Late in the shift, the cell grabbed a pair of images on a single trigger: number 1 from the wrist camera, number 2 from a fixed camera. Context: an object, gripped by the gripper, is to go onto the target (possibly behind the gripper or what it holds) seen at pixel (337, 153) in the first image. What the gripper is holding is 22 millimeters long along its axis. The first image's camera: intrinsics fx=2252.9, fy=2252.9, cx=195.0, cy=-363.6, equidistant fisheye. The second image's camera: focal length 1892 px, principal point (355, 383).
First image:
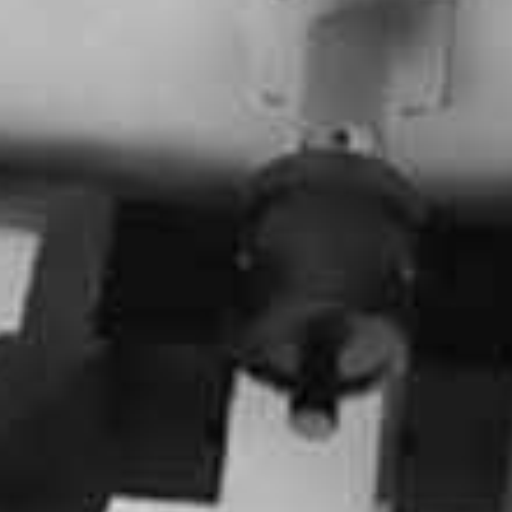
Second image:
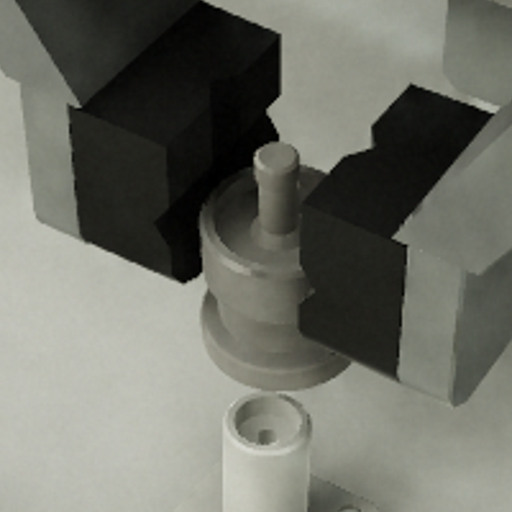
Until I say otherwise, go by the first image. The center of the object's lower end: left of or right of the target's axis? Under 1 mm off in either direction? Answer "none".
none
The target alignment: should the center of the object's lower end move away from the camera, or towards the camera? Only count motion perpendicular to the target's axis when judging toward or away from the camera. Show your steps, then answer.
The first image: leading end at (331, 207), target at (337, 153)
The second image: leading end at (284, 331), target at (267, 420)
Let g be the gap along the axis, d the offset away from the first image's camera, and s the offset to the right in the first image
s ≈ 0.0 mm
In the first image it looks 4.3 mm out along the axis: 0.64 g + 0.77 d = 4.3
In the second image it looks 8.1 mm out along the axis: 0.7 g - 0.6 d - 0.38 s = 8.1
Solving: g = 9.6 mm, d = -2.4 mm
=> away
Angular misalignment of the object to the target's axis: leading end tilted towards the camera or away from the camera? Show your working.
If it were straight, the object would be seen about 41° from end-on
It's seen about 48° from end-on
Its tail end leans 48 - 41 = 7° away from the camera, so its leading end points towards the camera
=> towards
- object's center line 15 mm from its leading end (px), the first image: (318, 354)
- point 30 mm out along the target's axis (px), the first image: (307, 411)
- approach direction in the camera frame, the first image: [0.12, -0.44, 0.89]
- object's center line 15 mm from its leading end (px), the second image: (279, 215)
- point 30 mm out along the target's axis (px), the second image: (274, 164)
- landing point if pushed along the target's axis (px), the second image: (281, 406)
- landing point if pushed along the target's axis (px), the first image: (340, 132)
